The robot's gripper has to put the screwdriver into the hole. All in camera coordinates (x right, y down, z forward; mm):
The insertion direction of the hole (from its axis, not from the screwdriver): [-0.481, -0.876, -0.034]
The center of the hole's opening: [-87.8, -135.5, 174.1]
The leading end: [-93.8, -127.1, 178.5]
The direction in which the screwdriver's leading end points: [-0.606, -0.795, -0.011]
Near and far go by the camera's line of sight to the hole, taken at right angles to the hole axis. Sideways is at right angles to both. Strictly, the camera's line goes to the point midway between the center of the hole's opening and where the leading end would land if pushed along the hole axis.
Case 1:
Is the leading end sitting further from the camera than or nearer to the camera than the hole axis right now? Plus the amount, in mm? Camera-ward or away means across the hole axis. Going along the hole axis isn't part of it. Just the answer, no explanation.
5.0 mm further
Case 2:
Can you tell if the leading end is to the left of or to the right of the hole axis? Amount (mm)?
8.9 mm left
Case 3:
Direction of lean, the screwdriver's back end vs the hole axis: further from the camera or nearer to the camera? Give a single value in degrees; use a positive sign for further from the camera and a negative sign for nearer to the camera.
-2
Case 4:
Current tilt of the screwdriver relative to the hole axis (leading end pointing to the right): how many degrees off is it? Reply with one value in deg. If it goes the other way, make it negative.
-8
